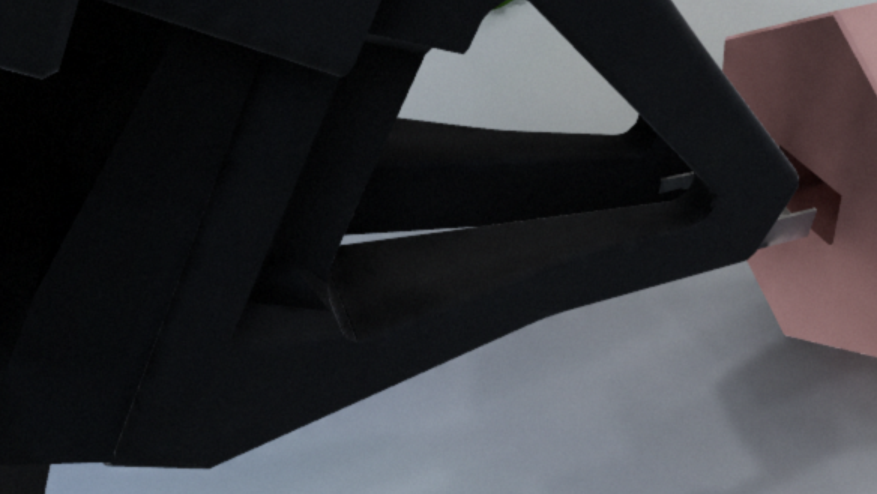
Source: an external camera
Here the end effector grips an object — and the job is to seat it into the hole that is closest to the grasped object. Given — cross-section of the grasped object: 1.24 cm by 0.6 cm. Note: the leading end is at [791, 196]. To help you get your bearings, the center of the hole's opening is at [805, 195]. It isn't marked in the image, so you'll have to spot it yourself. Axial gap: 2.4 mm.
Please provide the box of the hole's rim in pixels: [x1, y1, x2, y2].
[772, 144, 841, 247]
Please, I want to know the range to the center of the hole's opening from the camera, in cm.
14.8 cm
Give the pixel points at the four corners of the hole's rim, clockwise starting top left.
[779, 144], [841, 195], [832, 247], [772, 195]
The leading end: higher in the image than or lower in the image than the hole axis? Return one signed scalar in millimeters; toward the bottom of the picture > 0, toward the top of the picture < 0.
-1
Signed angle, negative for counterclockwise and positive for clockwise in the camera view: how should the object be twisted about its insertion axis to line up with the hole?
-11°
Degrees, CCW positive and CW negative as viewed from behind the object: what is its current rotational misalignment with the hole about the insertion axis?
-11°
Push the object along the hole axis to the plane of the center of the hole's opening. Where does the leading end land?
[803, 192]
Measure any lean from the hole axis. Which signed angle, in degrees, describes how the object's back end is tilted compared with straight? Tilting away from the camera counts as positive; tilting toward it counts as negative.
+2°
